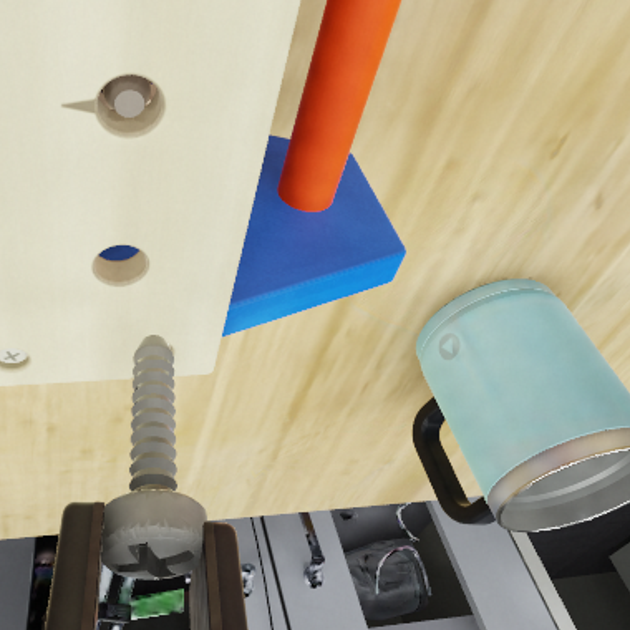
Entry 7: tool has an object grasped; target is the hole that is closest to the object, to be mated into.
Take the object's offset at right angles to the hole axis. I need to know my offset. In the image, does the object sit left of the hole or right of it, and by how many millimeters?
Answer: Right of it, 4.8 mm
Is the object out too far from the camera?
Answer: Yes
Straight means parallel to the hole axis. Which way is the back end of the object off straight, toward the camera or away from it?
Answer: Toward the camera, by 2°.
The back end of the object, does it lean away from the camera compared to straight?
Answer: No
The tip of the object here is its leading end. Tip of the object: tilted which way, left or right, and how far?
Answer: 7° to the right
